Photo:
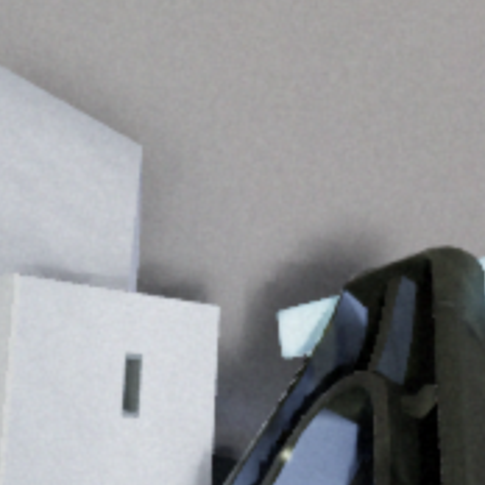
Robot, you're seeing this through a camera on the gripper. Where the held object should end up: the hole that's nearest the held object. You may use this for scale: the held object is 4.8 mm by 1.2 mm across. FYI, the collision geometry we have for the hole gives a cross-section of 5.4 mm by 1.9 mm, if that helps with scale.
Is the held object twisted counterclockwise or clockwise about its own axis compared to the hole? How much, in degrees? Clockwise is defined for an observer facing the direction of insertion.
4 degrees counterclockwise
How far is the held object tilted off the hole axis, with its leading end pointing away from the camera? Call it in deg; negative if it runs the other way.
4
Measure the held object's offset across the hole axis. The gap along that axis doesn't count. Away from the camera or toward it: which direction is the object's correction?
Toward the camera.
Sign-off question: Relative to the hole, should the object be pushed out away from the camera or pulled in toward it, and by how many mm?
In toward the camera, 8 mm
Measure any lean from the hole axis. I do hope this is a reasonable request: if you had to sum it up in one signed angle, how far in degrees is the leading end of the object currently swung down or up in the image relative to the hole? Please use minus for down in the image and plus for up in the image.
-5°
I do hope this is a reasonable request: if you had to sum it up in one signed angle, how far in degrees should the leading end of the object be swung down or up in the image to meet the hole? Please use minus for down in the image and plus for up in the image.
+5°
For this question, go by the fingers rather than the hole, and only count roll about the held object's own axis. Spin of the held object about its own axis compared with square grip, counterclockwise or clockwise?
counterclockwise
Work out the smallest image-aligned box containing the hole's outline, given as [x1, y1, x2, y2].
[122, 357, 140, 412]
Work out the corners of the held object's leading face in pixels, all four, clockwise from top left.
[277, 311], [286, 311], [289, 358], [280, 358]
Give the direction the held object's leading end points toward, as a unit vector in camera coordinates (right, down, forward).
[-0.72, 0.23, 0.66]
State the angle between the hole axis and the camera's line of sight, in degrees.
38
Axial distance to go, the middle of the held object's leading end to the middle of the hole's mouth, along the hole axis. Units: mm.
14 mm
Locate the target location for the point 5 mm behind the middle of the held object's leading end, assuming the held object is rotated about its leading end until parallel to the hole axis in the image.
[318, 330]
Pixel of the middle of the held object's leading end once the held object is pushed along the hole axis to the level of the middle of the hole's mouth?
[193, 344]
